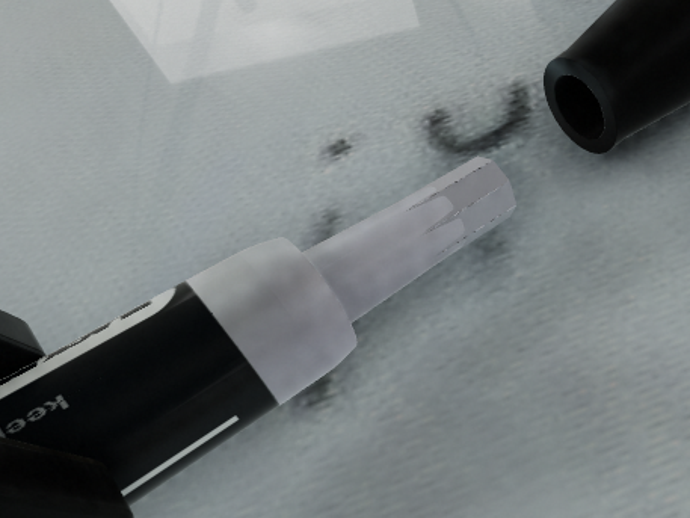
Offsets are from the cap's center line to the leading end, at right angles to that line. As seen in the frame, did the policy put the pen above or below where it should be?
Below
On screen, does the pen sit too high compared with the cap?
No
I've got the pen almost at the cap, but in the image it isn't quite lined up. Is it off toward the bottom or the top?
bottom
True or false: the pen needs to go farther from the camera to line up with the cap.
True
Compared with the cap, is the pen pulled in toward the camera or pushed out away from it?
Pulled in
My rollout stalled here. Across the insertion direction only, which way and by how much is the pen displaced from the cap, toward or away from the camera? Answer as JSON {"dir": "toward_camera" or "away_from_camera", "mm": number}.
{"dir": "toward_camera", "mm": 2.5}
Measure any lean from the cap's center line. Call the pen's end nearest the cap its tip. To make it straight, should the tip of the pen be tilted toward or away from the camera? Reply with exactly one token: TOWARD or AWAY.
TOWARD
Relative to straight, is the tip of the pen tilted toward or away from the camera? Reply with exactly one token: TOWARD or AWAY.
AWAY
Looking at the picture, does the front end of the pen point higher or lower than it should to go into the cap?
lower
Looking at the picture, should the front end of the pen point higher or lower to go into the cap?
higher
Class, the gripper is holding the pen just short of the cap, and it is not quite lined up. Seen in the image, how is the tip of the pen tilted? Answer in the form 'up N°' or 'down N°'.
down 5°
